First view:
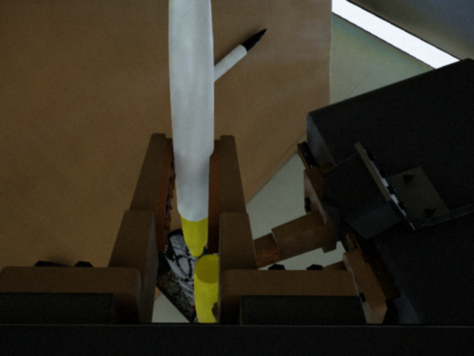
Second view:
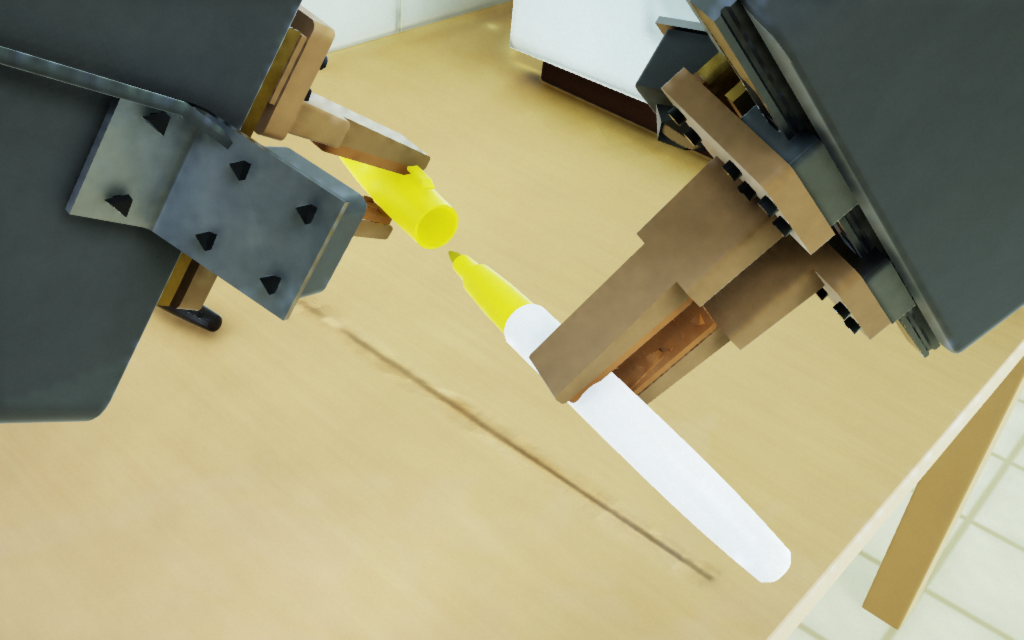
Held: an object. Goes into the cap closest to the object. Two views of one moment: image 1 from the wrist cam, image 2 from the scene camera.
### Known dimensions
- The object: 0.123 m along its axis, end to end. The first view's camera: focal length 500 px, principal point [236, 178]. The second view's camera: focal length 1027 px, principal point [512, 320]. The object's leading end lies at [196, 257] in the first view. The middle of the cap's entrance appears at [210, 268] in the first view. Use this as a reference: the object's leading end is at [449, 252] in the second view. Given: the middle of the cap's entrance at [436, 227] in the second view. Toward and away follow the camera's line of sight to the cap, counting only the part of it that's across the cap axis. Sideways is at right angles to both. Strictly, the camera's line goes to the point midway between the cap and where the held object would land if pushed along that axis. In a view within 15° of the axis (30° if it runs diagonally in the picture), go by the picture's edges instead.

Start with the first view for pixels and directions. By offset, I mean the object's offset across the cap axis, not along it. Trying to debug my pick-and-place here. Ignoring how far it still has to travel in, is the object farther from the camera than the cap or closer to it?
Farther

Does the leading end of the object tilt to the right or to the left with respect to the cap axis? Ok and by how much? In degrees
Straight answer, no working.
0.4° right

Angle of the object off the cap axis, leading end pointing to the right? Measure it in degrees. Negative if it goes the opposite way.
0.4

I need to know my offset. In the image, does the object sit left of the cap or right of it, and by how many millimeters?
Left of it, 5.8 mm

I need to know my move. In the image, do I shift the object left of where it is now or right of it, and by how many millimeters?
Right of it, 5.8 mm

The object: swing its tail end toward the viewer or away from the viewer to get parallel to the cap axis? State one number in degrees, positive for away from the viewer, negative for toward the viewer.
0.4
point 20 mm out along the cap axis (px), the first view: [211, 243]
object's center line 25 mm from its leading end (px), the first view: [195, 224]
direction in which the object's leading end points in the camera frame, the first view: [-0.05, 0.61, 0.79]
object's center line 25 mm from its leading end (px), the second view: [499, 300]
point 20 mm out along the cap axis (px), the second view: [475, 264]
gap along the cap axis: 3.8 mm
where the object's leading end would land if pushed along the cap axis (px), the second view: [442, 245]
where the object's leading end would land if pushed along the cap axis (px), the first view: [196, 262]

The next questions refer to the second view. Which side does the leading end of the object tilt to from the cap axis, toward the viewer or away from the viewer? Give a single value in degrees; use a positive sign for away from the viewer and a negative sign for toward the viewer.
-0.4

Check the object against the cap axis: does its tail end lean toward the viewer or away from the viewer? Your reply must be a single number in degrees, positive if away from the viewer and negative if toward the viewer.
0.4

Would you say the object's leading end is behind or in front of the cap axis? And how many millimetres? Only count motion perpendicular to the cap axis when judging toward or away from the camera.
6.0 mm behind

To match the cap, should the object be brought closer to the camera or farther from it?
Closer

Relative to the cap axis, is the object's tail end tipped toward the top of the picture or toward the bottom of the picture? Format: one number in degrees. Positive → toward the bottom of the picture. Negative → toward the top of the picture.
-0.4

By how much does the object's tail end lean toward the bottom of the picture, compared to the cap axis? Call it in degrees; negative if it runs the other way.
-0.4
